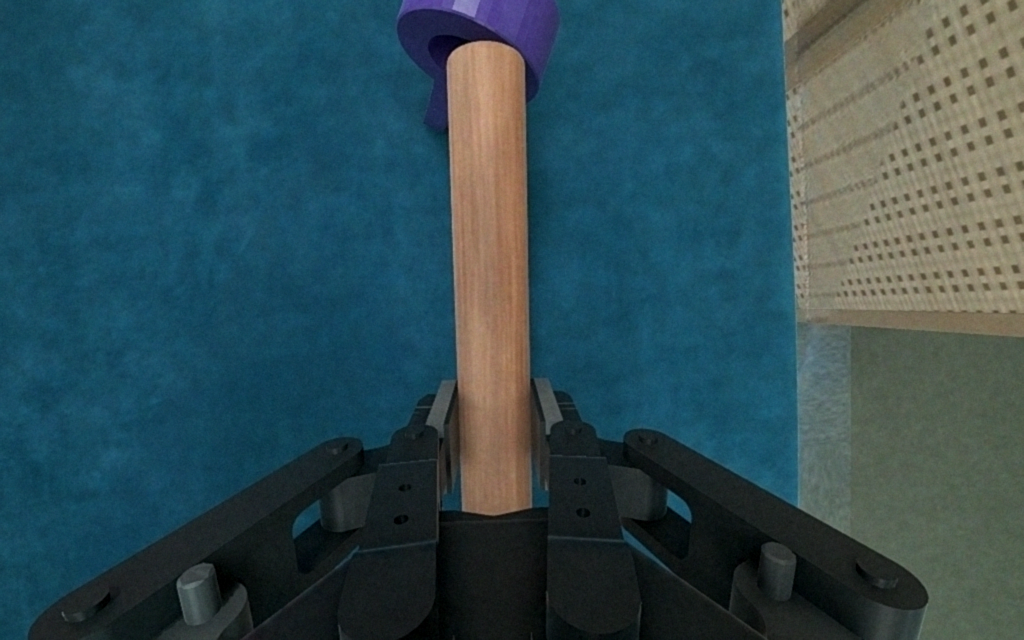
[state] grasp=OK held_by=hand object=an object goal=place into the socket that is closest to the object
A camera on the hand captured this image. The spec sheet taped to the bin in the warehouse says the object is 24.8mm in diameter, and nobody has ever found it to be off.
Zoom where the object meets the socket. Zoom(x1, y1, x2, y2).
zoom(230, 0, 630, 400)
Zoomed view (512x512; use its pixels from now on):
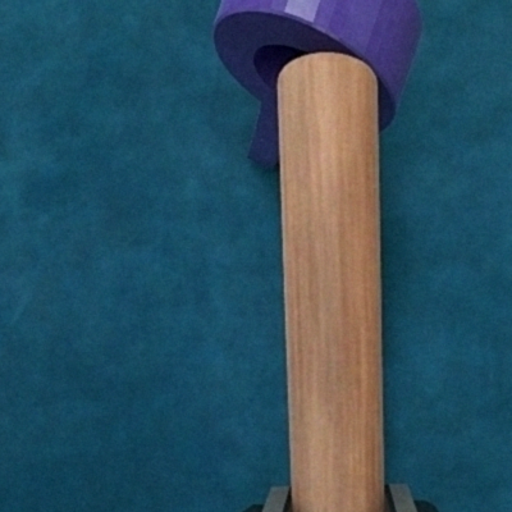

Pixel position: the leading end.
(327, 75)

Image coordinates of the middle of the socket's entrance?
(305, 83)

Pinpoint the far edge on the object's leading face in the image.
(319, 97)

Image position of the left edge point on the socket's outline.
(252, 57)

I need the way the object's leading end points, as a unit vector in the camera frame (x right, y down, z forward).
[-0.02, -0.99, -0.10]

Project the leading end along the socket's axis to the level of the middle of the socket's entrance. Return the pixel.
(333, 56)

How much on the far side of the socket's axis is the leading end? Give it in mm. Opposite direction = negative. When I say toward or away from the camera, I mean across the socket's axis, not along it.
-18.8

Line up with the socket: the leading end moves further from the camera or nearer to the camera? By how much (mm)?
further, 18.8 mm

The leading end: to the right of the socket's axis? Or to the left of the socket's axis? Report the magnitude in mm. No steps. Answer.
right, 4.6 mm

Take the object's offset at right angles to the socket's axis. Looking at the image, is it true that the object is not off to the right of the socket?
No

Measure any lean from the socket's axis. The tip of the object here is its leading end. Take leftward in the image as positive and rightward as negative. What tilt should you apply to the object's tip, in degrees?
-20°

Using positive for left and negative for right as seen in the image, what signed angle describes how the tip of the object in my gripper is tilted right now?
20°

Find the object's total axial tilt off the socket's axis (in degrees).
21°
